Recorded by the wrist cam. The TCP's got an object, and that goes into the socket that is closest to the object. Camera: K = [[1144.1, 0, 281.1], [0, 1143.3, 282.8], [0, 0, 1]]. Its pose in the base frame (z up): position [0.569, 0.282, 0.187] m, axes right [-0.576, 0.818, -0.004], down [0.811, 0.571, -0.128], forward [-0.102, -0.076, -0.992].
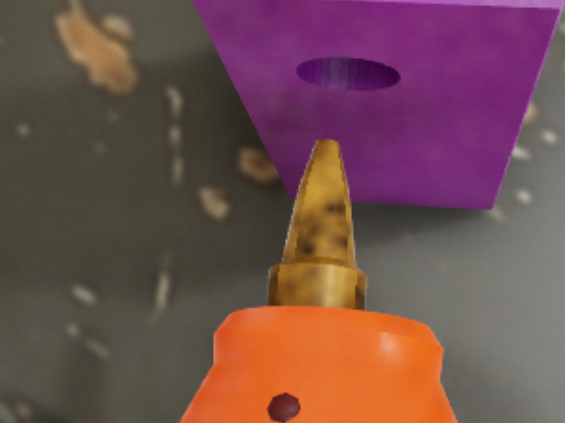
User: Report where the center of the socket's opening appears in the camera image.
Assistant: x=348, y=74
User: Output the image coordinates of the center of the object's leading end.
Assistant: x=327, y=143
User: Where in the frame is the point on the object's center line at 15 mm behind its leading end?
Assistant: x=317, y=284
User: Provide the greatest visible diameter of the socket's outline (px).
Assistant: 106
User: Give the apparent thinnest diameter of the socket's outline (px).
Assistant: 33
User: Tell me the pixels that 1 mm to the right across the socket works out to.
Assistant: 9.3
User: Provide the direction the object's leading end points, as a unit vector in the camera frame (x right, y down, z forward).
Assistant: [0.08, -0.98, 0.21]
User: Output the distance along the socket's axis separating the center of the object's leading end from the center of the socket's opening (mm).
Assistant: 8.7
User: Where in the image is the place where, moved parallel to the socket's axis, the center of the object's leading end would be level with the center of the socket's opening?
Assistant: x=333, y=62
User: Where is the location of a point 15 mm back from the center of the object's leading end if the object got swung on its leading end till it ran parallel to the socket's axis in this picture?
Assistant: x=315, y=286
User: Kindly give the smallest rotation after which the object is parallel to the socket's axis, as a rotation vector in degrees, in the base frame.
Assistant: [-2, 4, -1]
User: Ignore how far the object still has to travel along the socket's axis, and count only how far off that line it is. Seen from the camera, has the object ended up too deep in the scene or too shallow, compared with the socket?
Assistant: Too shallow
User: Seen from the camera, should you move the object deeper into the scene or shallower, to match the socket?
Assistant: Deeper
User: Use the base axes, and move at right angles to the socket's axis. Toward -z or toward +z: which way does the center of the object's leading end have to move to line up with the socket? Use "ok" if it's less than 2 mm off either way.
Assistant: -z
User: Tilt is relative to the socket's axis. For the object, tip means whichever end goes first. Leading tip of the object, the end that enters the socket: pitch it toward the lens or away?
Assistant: Toward the lens
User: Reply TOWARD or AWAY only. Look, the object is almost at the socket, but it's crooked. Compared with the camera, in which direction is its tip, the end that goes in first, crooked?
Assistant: AWAY
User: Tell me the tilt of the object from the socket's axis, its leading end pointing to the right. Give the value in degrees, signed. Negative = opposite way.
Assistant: -1
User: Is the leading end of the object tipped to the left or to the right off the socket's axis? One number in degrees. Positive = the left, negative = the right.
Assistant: 1
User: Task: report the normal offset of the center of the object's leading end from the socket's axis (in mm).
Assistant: 4.1
